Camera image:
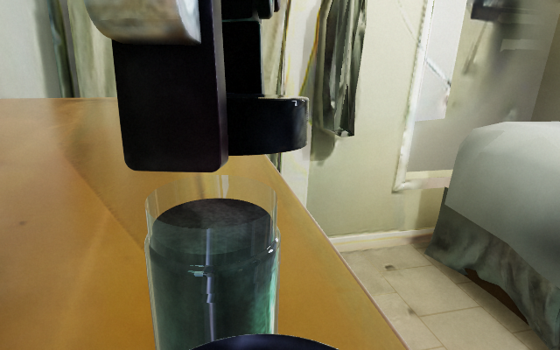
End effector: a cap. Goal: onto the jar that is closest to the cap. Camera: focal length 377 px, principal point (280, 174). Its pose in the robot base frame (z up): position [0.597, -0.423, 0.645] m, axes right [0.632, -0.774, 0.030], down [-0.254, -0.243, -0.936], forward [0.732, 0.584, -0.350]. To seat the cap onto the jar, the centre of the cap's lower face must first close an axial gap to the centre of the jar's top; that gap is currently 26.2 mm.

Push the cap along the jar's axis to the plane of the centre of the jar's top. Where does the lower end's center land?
(230, 223)

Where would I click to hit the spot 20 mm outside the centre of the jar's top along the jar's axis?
(211, 161)

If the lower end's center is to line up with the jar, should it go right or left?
left

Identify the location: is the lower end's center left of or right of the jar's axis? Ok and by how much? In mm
right, 5.0 mm

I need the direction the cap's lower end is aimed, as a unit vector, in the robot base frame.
[-0.09, -0.08, -0.99]

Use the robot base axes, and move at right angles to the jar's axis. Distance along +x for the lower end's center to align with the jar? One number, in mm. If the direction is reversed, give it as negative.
-2.7

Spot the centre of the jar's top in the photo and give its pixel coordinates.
(214, 222)

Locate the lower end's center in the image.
(229, 141)

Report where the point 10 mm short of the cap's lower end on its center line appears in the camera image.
(228, 105)

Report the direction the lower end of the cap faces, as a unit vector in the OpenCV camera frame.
[-0.03, 0.97, 0.23]

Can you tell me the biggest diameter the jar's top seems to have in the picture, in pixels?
121 px

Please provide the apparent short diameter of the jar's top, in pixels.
56 px

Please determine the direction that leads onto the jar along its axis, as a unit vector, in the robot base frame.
[0.00, 0.00, -1.00]

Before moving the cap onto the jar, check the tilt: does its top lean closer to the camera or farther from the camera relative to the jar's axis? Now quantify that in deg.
farther, 7°

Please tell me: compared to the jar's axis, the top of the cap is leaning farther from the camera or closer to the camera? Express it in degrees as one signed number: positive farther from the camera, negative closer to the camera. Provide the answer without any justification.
7

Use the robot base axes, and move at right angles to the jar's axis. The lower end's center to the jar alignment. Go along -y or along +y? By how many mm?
+y, 4.5 mm

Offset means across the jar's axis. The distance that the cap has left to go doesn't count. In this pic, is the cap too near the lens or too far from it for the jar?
Too near

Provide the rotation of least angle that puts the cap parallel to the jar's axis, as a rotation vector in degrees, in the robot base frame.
[5, -5, 0]
